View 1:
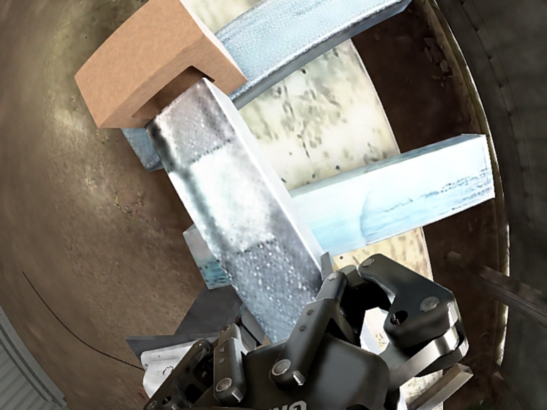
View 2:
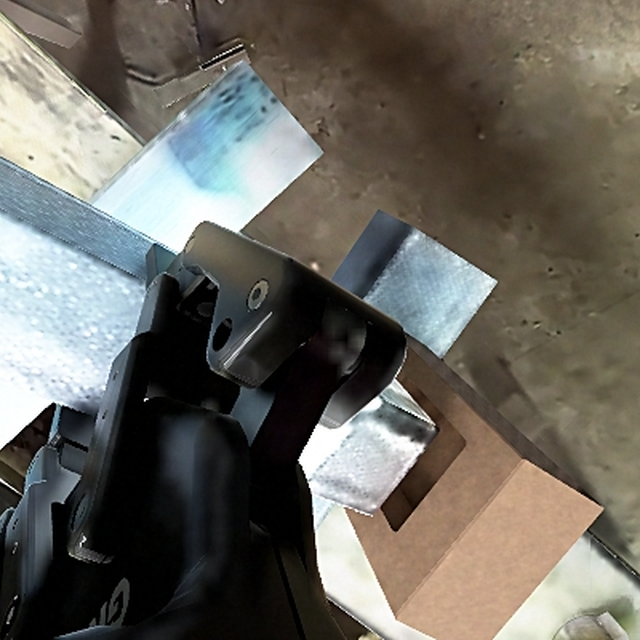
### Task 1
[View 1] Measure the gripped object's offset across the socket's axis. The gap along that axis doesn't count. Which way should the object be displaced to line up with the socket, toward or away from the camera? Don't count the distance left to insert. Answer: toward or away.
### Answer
toward
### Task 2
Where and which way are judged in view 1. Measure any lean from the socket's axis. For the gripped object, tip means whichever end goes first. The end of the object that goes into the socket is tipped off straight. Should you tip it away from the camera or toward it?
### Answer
toward
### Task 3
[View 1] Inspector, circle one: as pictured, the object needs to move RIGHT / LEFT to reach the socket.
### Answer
Left
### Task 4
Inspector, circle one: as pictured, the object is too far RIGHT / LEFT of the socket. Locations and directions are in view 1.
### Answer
Right
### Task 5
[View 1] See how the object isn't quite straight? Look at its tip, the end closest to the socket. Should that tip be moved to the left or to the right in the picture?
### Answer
Left
